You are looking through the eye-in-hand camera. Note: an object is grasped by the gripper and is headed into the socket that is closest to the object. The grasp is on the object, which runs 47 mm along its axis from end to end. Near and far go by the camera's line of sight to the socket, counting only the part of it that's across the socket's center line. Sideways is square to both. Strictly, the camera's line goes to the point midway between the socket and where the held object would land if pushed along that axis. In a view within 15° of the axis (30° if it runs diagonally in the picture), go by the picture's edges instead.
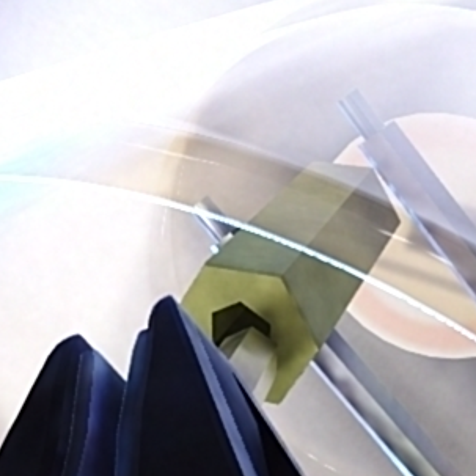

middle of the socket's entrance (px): [241, 335]
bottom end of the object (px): [250, 356]
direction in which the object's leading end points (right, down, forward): [0.23, -0.09, 0.97]
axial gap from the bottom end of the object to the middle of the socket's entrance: 1 mm
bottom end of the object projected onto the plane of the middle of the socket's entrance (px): [255, 350]
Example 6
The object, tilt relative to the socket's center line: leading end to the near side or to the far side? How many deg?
far side, 15 degrees
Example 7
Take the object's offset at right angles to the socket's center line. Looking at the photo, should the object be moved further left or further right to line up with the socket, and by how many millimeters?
Further left, 2 mm
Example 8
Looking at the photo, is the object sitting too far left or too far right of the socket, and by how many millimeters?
Too far right, 2 mm
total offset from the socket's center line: 2 mm
